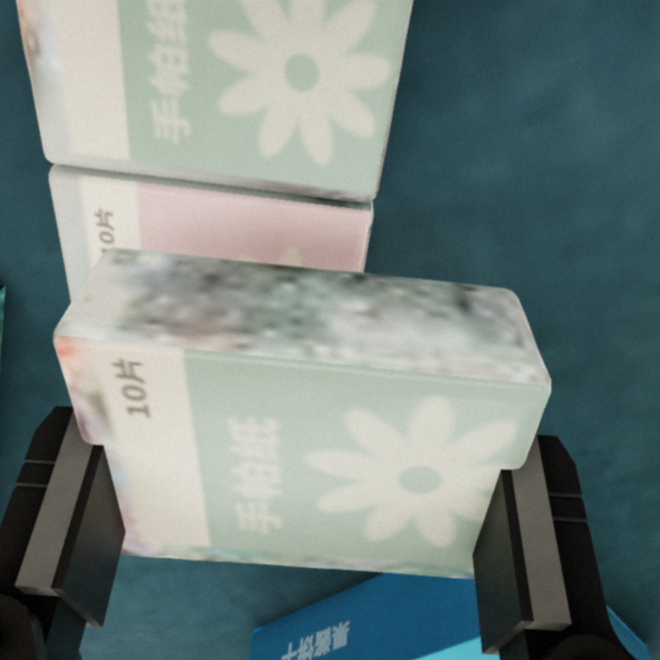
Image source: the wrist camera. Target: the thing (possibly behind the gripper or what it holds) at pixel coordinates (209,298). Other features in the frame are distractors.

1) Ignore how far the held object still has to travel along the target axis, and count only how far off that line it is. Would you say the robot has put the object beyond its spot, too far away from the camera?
No
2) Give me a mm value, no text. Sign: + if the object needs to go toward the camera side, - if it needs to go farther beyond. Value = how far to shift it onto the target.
-7.8
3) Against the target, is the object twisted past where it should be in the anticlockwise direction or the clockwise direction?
anticlockwise
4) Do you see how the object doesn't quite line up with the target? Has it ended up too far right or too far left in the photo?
It's ended up too far right.
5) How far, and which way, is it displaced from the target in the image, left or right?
24.0 mm right
